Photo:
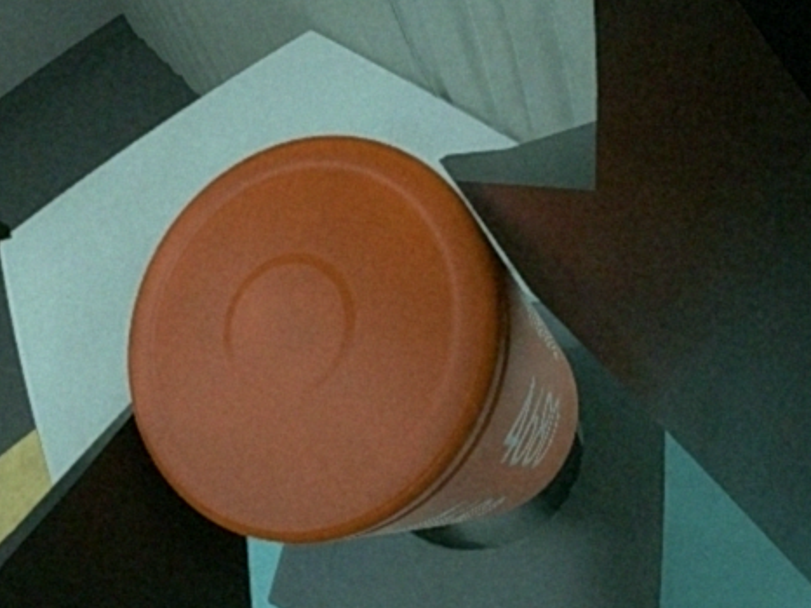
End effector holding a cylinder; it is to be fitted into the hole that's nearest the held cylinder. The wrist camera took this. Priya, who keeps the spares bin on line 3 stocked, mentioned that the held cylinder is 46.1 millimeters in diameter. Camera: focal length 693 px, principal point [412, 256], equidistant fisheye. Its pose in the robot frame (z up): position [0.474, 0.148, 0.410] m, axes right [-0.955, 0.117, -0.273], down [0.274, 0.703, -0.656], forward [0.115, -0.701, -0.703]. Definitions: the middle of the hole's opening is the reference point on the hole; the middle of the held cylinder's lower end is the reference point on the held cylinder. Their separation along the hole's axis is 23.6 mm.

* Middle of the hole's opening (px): [477, 450]
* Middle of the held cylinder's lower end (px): [469, 410]
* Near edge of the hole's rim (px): [517, 540]
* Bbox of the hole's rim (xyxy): [377, 362, 582, 548]
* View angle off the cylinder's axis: 16°
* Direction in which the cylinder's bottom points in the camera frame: [0.32, 0.32, 0.89]
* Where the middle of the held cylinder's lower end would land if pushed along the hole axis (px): [489, 457]

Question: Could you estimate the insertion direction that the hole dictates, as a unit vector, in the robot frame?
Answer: [0.00, 0.00, -1.00]

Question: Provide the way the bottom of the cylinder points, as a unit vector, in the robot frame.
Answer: [-0.12, -0.37, -0.92]

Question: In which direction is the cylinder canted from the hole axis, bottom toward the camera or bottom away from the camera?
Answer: Away

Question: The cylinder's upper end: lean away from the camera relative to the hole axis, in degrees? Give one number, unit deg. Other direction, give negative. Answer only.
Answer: -20

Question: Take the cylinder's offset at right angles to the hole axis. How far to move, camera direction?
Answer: 3 mm away from the camera.

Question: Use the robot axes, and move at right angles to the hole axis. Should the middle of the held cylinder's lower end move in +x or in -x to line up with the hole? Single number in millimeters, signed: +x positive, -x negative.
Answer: 3

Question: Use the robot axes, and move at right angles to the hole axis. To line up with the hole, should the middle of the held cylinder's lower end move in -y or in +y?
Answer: -y
